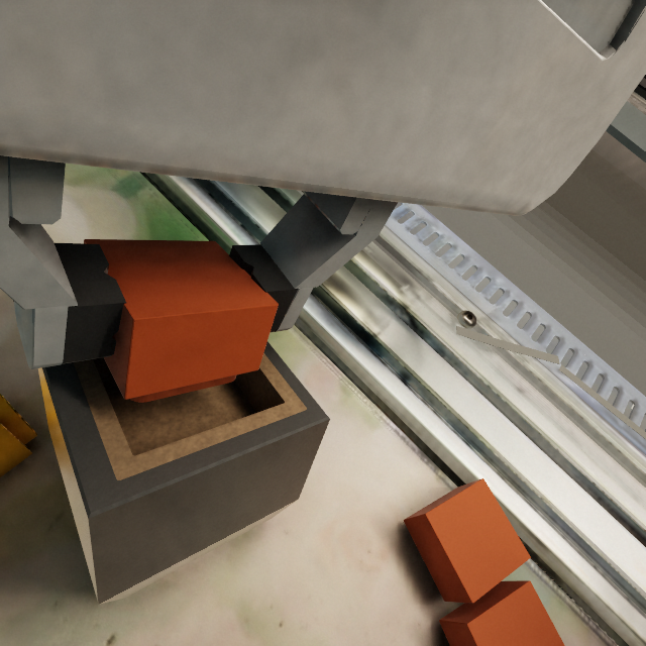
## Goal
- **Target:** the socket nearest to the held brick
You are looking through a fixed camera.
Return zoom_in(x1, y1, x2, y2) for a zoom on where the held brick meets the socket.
zoom_in(0, 170, 400, 570)
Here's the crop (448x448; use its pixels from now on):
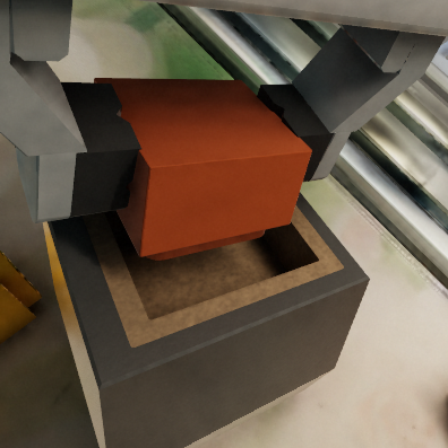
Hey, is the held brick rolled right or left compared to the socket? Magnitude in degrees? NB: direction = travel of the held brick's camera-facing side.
Right, 1 degree
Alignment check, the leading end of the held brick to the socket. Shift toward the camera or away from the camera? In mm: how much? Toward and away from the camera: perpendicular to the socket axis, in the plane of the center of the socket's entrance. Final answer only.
Toward, 3.0 mm
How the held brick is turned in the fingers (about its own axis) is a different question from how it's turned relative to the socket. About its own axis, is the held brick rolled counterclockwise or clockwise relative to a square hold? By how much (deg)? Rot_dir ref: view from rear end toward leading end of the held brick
0 degrees
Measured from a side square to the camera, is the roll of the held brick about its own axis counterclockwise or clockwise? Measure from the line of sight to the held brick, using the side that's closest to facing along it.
Counterclockwise
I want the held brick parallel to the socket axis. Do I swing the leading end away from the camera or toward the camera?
Away
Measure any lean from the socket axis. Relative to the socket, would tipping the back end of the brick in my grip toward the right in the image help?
No
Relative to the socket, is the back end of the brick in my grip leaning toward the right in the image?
Yes
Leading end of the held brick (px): (188, 210)
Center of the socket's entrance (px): (208, 227)
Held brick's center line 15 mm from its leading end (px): (198, 153)
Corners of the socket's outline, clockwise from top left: (96, 194), (248, 165), (320, 260), (149, 320)
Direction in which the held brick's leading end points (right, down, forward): [-0.31, 0.82, 0.48]
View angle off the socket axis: 45 degrees
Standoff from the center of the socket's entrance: 2.0 mm
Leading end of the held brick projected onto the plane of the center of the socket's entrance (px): (188, 217)
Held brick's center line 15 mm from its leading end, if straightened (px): (191, 156)
